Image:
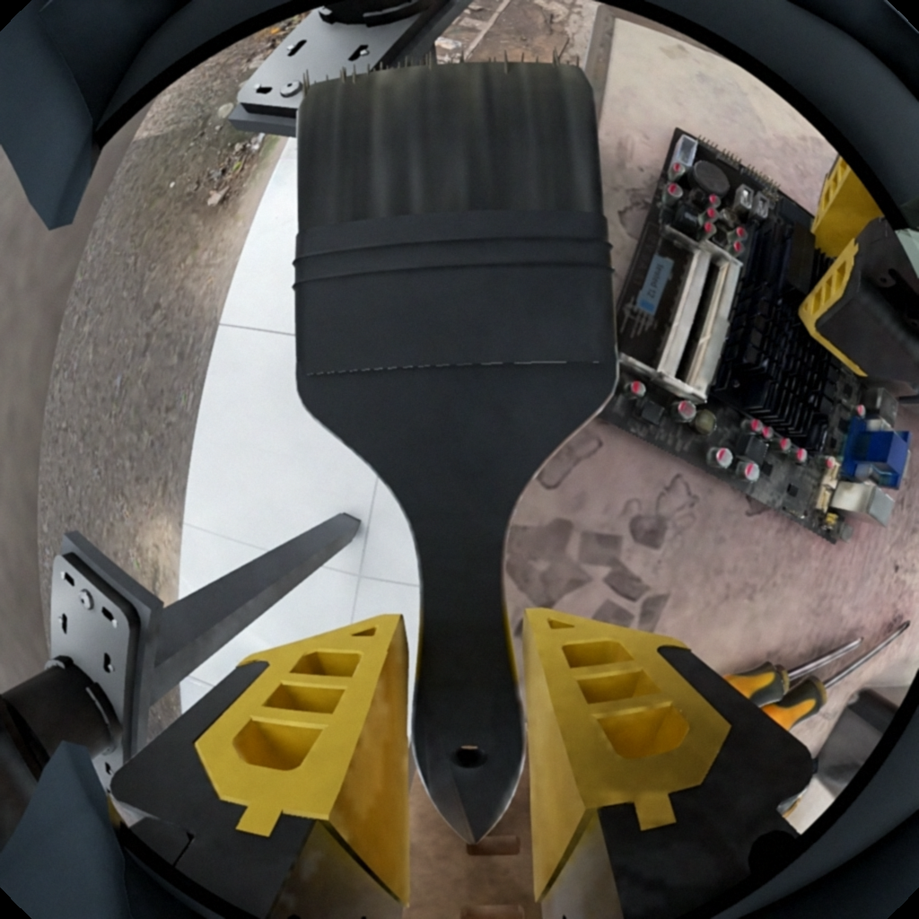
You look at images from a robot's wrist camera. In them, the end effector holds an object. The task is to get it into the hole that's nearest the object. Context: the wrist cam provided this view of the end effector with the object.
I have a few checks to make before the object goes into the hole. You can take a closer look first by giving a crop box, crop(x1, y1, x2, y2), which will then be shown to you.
crop(380, 700, 560, 880)
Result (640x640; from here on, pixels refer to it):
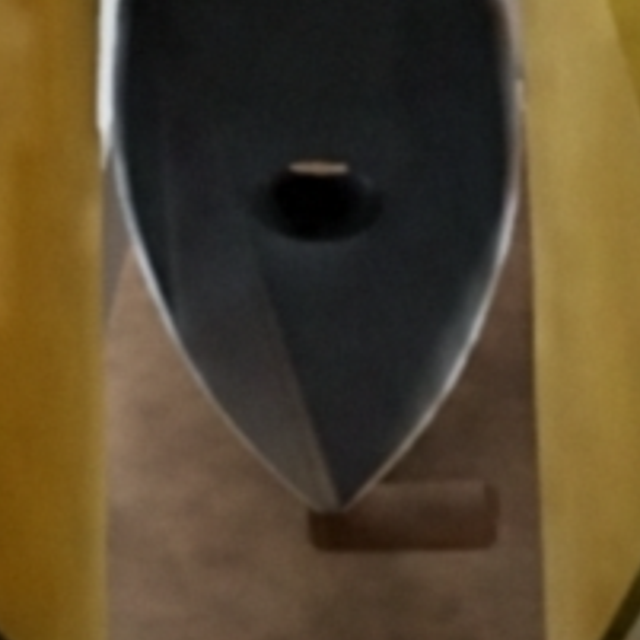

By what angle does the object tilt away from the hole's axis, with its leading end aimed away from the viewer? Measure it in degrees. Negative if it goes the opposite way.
7

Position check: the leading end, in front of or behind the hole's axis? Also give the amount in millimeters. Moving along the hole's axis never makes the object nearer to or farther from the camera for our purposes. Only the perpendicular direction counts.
In front, 0.7 mm

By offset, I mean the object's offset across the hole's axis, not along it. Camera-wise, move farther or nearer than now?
Farther

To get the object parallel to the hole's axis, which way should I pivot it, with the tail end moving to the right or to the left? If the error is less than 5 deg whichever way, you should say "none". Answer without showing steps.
none

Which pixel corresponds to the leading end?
(331, 496)

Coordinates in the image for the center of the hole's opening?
(403, 516)

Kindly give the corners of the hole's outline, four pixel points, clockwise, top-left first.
(308, 482), (499, 479), (503, 549), (303, 551)

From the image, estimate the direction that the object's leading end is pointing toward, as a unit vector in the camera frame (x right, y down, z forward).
[0.04, 0.99, 0.17]

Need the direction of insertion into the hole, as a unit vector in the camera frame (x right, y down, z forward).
[0.04, 1.00, 0.05]

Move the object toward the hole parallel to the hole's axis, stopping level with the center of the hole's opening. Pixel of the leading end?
(332, 524)
